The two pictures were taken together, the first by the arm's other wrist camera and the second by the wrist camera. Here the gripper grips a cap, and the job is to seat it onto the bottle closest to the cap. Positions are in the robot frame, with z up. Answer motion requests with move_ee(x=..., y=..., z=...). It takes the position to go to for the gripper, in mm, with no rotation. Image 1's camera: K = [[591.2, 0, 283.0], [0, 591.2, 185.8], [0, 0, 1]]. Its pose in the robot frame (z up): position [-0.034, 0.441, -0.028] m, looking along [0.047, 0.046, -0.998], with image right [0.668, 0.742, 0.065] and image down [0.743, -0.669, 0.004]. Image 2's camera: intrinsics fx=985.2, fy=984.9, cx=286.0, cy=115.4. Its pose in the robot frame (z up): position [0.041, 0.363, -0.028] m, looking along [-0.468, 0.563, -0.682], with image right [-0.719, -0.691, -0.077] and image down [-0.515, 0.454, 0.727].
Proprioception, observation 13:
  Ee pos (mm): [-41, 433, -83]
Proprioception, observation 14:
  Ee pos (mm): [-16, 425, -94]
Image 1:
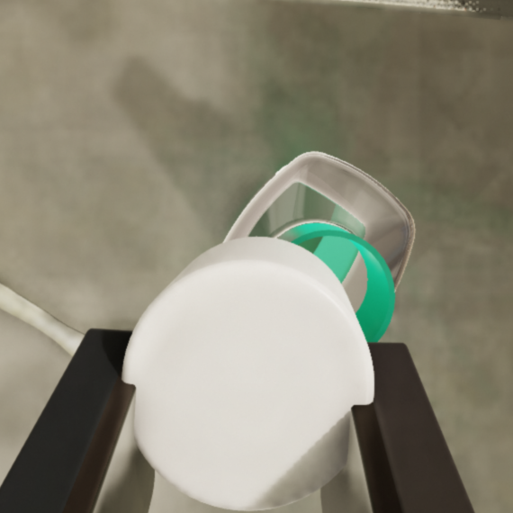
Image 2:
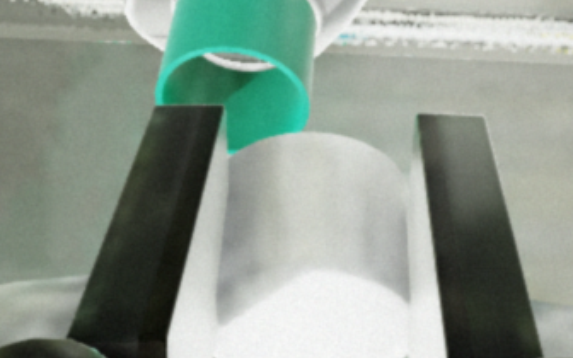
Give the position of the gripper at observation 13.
[-41, 433, -83]

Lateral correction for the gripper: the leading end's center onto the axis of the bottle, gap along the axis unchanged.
move_ee(x=-9, y=434, z=-94)
